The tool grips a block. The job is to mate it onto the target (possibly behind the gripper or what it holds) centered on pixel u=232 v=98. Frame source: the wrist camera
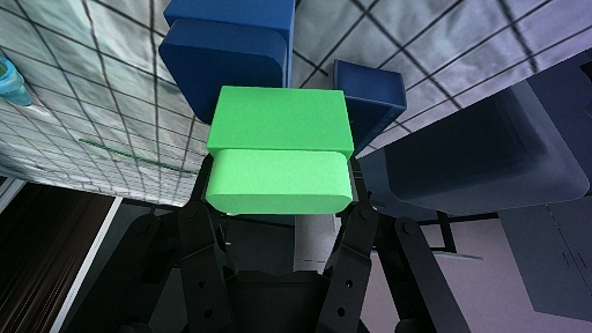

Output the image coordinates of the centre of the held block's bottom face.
(283, 128)
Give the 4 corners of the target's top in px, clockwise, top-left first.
(148, 40), (283, 56), (282, 133), (200, 124)
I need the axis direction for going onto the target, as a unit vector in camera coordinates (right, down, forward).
[0.08, -0.90, 0.43]
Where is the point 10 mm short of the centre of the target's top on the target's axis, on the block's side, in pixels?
(228, 111)
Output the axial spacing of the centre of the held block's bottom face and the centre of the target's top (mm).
6.4
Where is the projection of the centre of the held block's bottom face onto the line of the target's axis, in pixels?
(229, 106)
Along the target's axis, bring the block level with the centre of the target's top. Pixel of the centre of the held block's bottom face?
(284, 120)
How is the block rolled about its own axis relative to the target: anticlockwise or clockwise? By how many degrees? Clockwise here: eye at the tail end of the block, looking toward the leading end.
1.3° anticlockwise
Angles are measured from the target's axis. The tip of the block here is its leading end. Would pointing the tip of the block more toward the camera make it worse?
No
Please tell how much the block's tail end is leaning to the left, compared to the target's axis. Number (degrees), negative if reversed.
-3.7
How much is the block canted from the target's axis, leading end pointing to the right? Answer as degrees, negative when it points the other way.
-3.7
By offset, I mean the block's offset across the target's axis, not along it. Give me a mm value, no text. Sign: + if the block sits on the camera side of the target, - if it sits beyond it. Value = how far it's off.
-7.3
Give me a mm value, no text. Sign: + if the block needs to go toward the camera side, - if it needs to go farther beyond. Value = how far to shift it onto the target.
7.3
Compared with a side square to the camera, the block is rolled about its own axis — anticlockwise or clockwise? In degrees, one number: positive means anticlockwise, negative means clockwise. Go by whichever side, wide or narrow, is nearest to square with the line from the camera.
1.2
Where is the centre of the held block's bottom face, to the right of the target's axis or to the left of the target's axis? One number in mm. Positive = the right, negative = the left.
33.9
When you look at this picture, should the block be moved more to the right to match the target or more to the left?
left
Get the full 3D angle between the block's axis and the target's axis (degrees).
6.2
